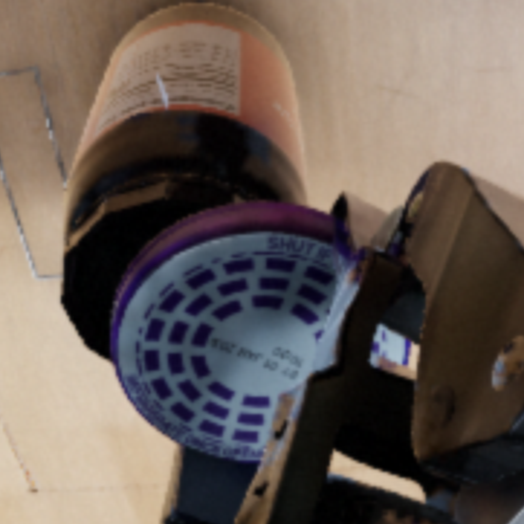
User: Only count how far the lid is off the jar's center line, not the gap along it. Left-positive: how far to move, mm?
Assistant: 20 mm

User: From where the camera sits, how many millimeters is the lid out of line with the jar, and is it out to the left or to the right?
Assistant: 20 mm, to the right

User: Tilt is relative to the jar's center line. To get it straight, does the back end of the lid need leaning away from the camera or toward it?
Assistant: Away from the camera

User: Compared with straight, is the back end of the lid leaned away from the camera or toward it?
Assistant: Toward the camera

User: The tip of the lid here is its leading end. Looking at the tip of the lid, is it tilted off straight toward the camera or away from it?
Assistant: Away

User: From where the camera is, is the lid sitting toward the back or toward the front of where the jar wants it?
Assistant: front

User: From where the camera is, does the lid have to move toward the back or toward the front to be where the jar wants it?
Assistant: back
